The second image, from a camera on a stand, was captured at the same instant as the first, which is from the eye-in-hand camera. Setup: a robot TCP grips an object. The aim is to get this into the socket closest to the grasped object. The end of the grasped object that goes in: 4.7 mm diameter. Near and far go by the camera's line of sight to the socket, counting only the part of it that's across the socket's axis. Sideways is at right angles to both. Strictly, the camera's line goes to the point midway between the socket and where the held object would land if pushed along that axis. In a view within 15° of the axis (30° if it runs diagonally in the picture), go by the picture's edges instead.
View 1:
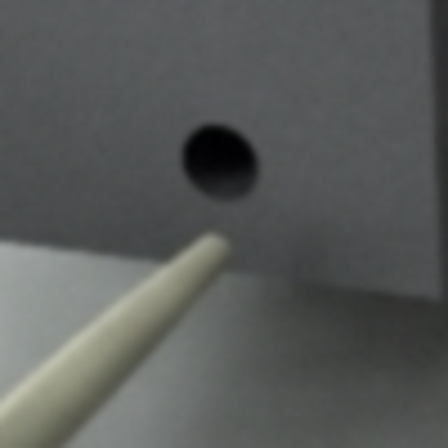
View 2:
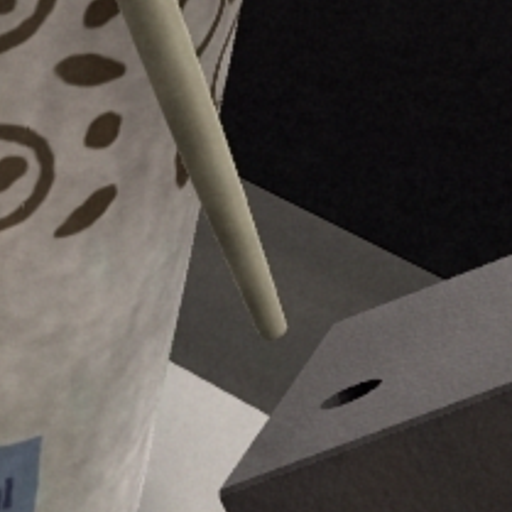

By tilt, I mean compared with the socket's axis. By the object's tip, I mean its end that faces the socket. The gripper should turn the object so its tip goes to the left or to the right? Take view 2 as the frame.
So the tip goes to the right.

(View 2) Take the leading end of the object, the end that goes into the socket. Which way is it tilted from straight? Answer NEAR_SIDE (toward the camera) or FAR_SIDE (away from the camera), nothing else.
FAR_SIDE

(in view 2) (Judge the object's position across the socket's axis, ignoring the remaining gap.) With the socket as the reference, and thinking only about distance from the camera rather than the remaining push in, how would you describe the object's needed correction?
Further from the camera

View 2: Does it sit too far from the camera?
No.

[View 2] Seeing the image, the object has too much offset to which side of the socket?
The left
